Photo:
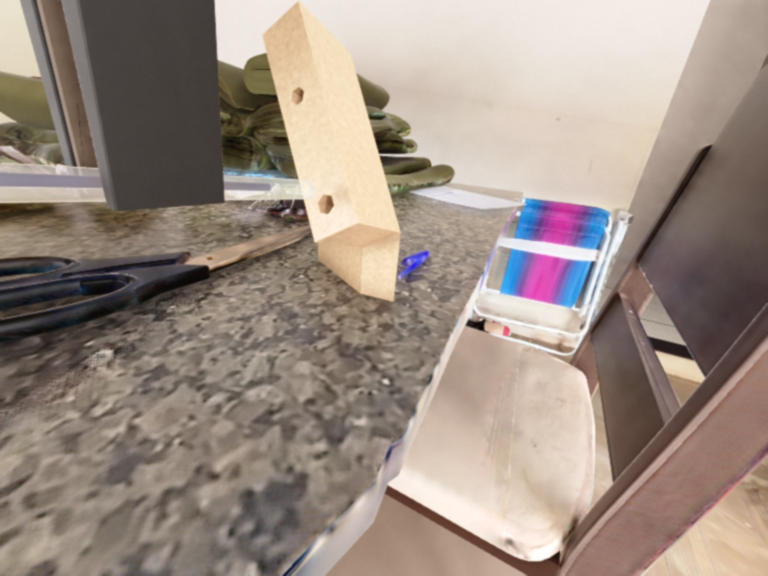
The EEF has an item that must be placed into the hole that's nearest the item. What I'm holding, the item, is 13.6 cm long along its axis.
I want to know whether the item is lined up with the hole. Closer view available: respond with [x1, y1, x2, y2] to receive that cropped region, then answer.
[230, 120, 360, 250]
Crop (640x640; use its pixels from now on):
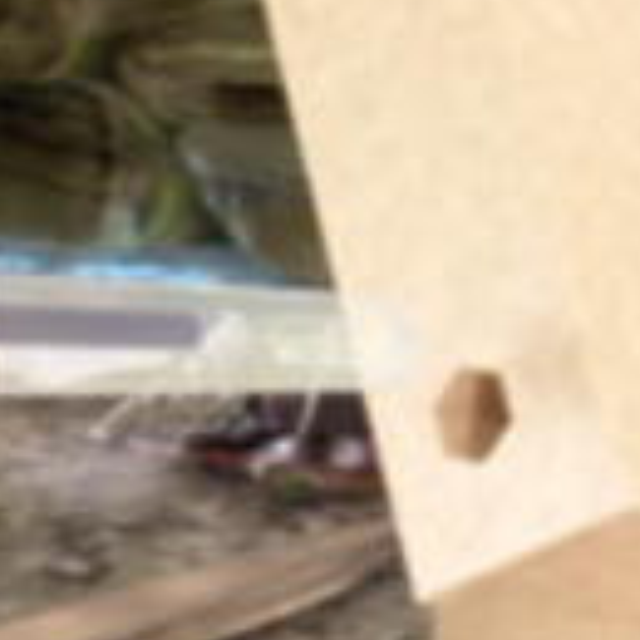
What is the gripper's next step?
Tilt the item's tail end 11° toward the top of the picture, pivoting on its leading end. Shift the item 3.8 mm toward the bottom of the picture. Then slide it straight in.
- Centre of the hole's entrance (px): x=471, y=414
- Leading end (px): x=384, y=342
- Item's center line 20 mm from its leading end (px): x=192, y=338
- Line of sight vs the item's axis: 43°
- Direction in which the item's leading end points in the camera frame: [0.51, -0.23, 0.83]
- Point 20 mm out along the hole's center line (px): x=312, y=371
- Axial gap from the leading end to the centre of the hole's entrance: 12.4 mm
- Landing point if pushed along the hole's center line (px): x=478, y=371
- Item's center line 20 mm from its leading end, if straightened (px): x=196, y=283
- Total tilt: 11°
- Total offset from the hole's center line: 3.8 mm
